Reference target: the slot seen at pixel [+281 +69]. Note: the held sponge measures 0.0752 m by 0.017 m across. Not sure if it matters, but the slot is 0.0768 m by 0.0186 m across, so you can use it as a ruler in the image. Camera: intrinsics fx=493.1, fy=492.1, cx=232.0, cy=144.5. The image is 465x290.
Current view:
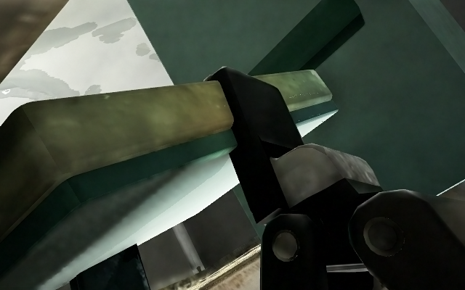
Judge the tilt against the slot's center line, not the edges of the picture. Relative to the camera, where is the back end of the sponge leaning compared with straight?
Toward the camera

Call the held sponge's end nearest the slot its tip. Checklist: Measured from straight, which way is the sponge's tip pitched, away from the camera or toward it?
The tip is pitched 10.2° away from the camera.

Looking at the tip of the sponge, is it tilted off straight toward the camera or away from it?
Away

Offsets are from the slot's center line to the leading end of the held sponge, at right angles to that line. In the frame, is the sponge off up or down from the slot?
down

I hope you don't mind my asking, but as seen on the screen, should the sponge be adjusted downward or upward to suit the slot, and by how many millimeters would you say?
Upward, 28.6 mm

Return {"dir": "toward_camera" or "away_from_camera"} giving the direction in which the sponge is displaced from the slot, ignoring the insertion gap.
{"dir": "away_from_camera"}

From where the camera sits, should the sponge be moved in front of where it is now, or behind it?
in front

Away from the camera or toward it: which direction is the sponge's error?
Away from the camera.

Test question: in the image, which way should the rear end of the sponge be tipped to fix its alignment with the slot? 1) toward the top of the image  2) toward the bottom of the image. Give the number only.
1

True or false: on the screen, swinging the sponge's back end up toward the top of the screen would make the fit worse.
False

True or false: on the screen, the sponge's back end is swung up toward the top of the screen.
False
